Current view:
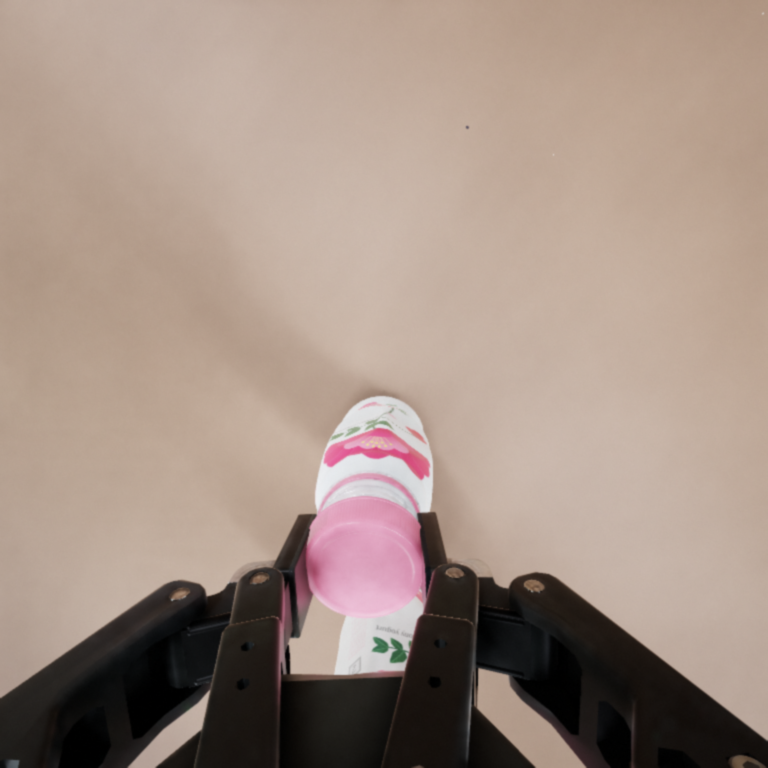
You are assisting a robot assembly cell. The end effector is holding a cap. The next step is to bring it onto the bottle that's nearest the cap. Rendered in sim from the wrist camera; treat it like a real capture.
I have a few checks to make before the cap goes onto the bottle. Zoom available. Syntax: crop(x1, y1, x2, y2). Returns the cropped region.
crop(250, 450, 470, 670)
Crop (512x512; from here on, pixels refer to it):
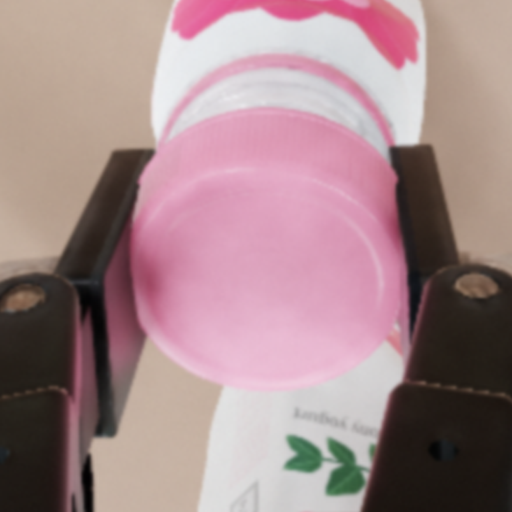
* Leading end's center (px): [270, 226]
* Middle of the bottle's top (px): [271, 211]
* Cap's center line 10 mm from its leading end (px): [266, 276]
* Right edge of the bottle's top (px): [385, 228]
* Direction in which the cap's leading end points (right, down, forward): [0.01, -0.32, 0.95]
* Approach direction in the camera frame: [0.02, -0.07, 1.00]
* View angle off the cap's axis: 40 degrees
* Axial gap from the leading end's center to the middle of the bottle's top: 0.54 cm
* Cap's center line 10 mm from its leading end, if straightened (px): [265, 259]
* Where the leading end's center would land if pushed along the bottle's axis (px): [272, 211]

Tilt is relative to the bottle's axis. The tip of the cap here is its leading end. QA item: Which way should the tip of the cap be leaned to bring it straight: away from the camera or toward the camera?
The tip should be leaned 15° away from the camera.

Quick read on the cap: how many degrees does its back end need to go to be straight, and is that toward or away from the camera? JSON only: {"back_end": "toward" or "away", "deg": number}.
{"back_end": "toward", "deg": 15}

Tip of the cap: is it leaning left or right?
Left.
